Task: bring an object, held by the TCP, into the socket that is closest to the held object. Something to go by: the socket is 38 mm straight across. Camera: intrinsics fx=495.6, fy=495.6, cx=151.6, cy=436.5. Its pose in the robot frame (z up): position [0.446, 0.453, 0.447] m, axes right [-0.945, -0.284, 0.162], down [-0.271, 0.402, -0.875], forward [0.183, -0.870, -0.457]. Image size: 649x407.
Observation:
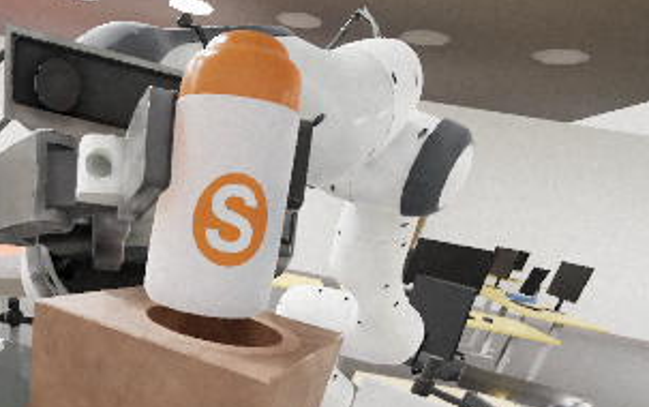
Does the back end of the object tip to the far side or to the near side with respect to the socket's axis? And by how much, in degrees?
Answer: 2° to the far side
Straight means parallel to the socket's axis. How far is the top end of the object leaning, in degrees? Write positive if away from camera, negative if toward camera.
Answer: +2°
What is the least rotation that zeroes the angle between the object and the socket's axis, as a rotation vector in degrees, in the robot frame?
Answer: [-2, -2, 0]
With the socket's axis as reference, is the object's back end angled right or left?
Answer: left
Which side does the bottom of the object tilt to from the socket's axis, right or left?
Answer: right
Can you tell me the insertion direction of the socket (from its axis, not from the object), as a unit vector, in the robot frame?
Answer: [0.00, 0.00, -1.00]
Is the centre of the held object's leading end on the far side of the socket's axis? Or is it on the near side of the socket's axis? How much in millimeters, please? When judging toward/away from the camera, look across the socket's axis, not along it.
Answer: Unclear from this view: somewhere between 1 mm to the near side and 10 mm to the far side. A closer look or another angle would help.
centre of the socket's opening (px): (214, 323)
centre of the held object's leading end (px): (203, 306)
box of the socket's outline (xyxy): [145, 304, 283, 347]
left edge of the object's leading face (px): (147, 297)
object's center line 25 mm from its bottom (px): (220, 208)
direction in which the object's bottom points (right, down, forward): [-0.13, 0.90, 0.42]
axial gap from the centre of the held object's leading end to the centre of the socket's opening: 3 mm
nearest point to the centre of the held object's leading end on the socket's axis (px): (216, 311)
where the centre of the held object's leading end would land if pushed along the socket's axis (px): (201, 318)
